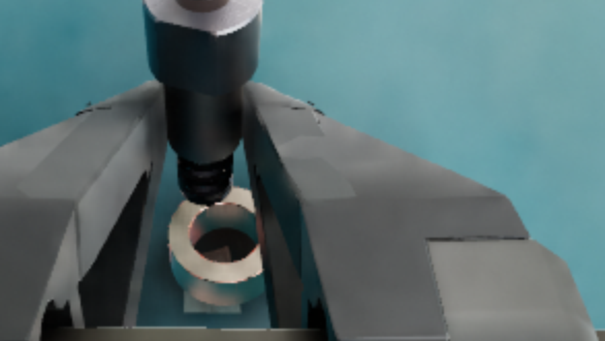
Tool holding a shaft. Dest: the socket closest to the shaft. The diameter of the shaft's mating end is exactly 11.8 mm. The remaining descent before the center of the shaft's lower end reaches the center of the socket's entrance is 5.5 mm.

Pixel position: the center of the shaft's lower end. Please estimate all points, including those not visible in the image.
(206, 187)

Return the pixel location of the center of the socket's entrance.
(225, 232)

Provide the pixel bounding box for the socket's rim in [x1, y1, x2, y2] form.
[189, 203, 260, 262]

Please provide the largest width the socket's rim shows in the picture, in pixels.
71 px

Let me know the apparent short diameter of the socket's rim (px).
59 px

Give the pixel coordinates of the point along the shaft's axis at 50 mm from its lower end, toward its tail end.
(203, 16)

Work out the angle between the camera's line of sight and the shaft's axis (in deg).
35 deg

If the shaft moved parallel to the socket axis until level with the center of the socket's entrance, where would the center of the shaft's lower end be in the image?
(206, 202)

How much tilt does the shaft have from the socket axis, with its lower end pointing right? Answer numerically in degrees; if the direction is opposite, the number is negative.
-1

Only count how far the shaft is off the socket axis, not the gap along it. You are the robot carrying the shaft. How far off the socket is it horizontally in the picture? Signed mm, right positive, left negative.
-3.9 mm

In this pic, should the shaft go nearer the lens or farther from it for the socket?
Nearer

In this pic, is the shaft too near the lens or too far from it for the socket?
Too far
